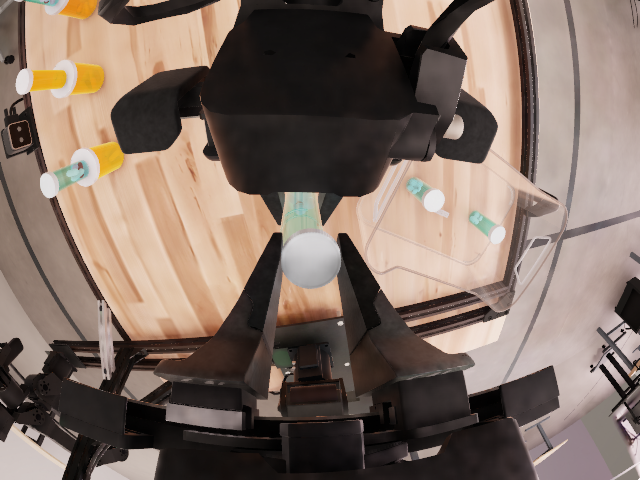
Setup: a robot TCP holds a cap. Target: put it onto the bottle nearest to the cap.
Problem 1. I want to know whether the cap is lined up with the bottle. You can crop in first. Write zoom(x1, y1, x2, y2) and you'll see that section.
zoom(250, 180, 360, 290)
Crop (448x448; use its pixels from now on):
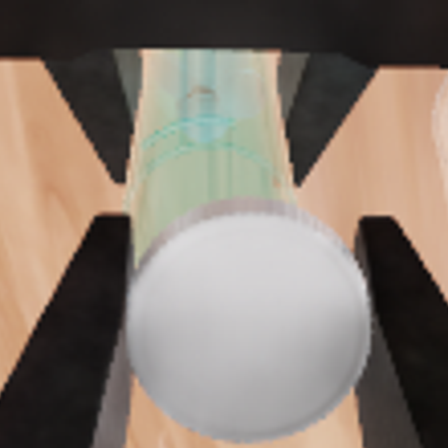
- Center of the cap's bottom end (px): (246, 311)
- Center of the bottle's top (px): (210, 226)
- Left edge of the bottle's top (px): (119, 231)
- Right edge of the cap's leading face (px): (366, 304)
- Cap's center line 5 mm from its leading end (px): (248, 328)
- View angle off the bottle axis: 26 degrees
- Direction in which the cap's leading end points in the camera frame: [-0.06, -0.29, 0.96]
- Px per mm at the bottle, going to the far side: 7.1
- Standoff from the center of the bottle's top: 22.4 mm
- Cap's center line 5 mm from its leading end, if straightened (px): (249, 335)
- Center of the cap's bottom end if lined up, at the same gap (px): (213, 316)

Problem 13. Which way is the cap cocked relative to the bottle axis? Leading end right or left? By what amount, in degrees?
0 degrees

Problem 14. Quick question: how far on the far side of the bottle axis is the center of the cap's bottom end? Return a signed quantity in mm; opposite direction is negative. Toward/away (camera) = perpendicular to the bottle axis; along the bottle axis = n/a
-0.3

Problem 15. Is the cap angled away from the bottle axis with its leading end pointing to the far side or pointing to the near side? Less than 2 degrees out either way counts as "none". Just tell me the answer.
Far side
